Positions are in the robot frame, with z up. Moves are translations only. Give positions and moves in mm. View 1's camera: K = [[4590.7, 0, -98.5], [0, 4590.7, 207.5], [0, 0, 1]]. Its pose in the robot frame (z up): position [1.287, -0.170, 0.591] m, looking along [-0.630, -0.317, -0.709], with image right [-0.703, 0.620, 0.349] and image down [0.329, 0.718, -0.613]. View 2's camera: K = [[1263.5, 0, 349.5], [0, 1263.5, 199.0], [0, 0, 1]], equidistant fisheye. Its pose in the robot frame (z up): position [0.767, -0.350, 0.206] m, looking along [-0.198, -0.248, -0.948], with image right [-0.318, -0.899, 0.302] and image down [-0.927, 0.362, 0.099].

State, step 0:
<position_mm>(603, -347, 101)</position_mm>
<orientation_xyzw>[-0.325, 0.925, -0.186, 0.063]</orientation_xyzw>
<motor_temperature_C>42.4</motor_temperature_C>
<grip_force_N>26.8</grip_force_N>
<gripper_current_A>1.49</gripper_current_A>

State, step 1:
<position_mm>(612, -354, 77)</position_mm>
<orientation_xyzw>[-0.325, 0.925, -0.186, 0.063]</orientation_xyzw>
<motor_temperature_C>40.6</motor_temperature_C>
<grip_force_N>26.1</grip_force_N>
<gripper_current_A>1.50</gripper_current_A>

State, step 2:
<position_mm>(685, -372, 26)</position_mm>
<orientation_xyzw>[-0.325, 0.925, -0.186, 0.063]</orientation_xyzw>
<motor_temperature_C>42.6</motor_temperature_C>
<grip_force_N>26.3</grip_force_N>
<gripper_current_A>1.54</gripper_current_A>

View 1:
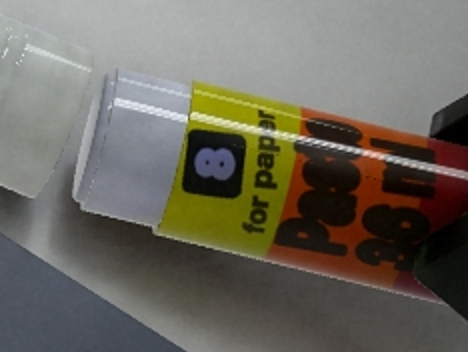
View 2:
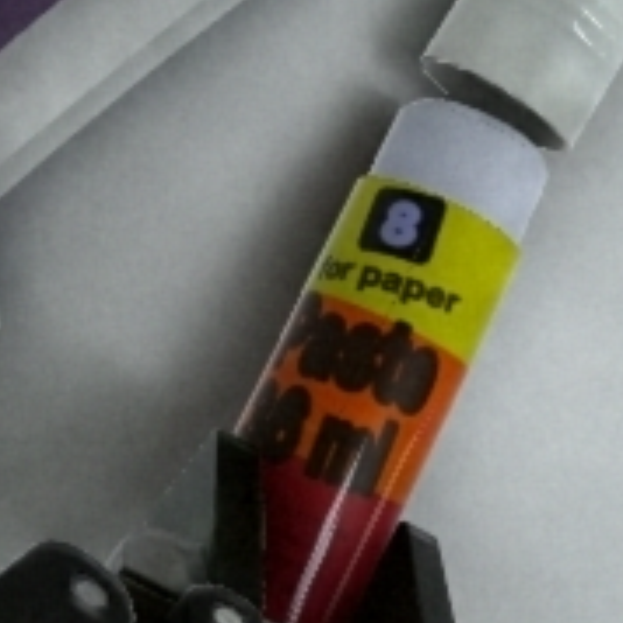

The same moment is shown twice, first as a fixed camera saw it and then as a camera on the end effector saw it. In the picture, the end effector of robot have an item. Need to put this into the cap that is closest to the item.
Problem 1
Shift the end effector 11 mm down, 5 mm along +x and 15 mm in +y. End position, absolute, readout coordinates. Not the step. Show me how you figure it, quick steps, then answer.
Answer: Now at (685, -372, 26)
Move by (5, 15, -11)
x: 685 + 5 = 690
y: -372 + 15 = -357
z: 26 - 11 = 15
So: (690, -357, 15)
